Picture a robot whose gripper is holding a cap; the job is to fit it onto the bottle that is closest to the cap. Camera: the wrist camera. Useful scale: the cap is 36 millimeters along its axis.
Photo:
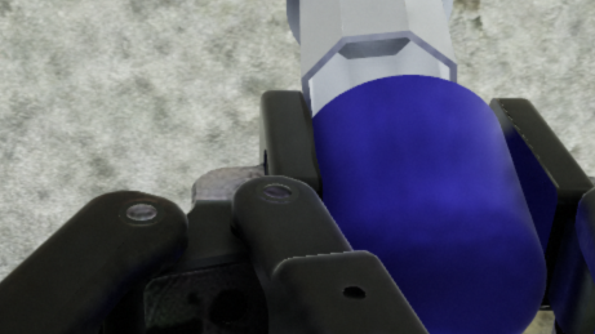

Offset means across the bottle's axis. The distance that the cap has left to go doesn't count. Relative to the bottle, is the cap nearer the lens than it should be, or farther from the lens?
Farther

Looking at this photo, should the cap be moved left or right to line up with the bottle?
It should be moved left.

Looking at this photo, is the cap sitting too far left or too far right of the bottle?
It's sitting too far right.

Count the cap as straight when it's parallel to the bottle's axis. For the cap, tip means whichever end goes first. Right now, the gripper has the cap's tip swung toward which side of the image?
Left
